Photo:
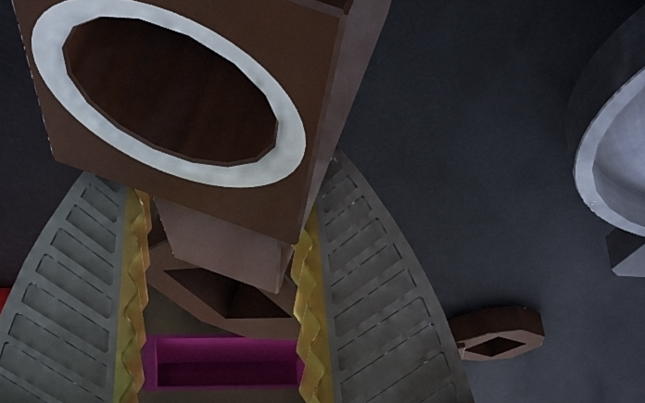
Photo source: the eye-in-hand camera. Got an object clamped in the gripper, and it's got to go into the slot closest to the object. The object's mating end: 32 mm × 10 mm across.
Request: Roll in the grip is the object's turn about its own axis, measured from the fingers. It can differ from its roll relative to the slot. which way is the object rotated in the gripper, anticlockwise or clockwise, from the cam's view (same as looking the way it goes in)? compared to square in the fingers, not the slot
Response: clockwise

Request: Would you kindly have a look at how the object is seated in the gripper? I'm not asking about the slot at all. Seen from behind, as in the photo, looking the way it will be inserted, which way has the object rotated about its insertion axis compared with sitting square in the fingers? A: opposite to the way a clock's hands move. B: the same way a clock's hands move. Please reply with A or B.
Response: B

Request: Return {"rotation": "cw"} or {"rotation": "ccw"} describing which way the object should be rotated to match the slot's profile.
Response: {"rotation": "ccw"}

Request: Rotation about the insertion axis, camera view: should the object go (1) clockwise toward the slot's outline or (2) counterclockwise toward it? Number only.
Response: 2

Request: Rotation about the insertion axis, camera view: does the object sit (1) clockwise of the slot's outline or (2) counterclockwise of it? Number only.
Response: 1
